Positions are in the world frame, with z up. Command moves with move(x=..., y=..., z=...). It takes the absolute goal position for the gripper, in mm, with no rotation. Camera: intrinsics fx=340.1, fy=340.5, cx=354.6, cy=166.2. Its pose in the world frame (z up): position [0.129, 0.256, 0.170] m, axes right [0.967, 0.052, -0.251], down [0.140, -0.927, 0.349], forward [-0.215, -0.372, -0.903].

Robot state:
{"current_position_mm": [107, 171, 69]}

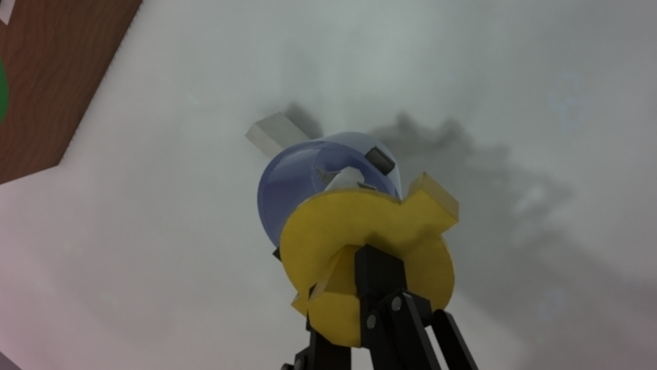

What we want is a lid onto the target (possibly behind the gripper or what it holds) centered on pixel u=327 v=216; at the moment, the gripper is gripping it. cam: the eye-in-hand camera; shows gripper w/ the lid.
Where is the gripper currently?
[107, 171, 69]
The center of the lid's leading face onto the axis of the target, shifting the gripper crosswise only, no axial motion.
move(x=86, y=179, z=69)
